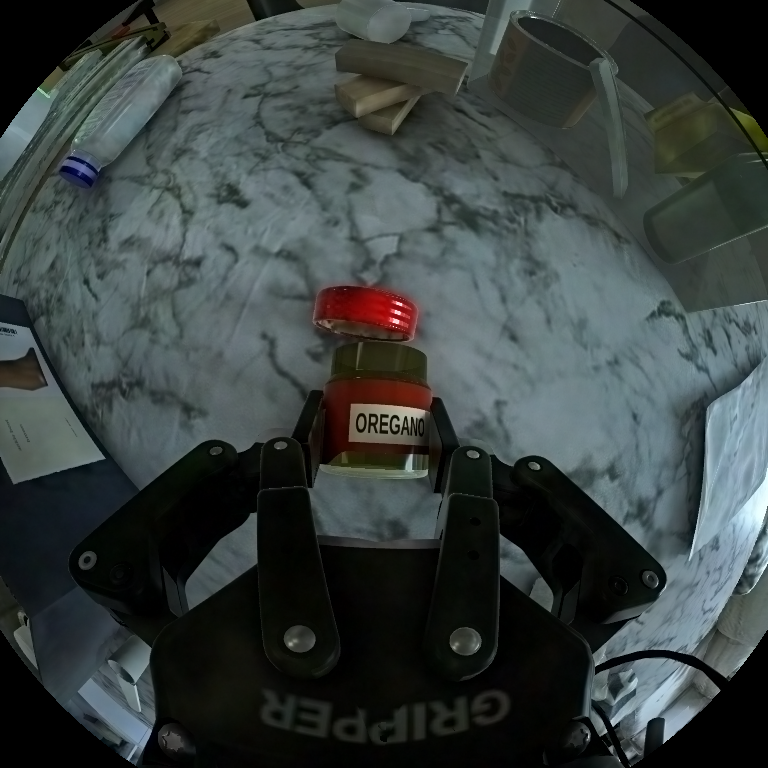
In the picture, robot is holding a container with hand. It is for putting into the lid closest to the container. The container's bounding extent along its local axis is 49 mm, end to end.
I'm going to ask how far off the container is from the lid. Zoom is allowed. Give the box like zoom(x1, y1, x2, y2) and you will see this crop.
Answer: zoom(250, 270, 500, 520)
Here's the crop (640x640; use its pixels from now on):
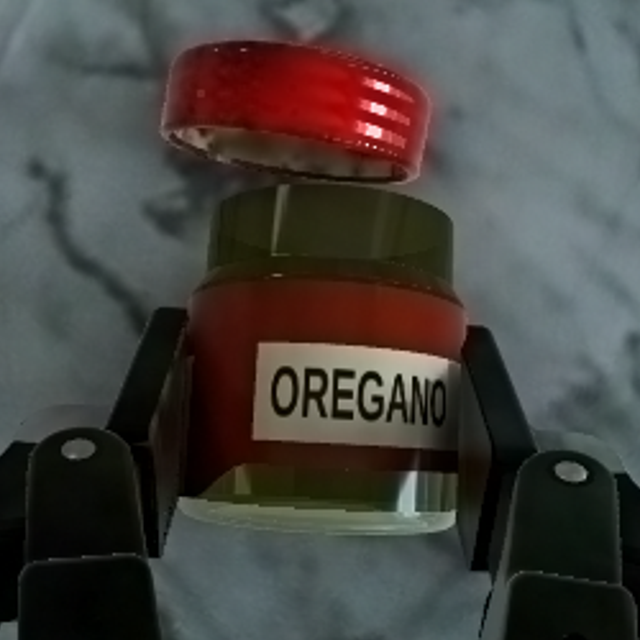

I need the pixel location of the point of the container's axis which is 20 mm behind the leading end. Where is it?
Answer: (326, 345)

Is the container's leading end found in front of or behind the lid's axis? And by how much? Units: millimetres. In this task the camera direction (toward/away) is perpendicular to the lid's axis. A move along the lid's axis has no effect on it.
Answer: Can't tell exactly from this view: somewhere between 2 mm in front and 10 mm behind. A closer look or another angle would help.

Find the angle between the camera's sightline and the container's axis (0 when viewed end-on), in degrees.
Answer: 72

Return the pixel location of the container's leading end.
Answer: (332, 225)

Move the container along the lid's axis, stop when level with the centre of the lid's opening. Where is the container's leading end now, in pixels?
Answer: (341, 166)

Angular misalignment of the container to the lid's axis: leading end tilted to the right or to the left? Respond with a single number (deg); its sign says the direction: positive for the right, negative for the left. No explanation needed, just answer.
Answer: -5

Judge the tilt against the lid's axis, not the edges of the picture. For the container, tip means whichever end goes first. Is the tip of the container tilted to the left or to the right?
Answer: The tip is tilted to the left.

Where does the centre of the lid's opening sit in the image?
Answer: (288, 157)

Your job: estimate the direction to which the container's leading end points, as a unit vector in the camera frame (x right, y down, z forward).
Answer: [0.04, -0.97, 0.23]

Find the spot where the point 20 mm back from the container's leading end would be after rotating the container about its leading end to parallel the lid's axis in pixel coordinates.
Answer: (313, 345)

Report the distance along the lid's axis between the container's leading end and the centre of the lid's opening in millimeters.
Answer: 10 mm

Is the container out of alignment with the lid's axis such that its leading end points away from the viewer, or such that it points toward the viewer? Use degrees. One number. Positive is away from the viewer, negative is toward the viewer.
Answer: +13
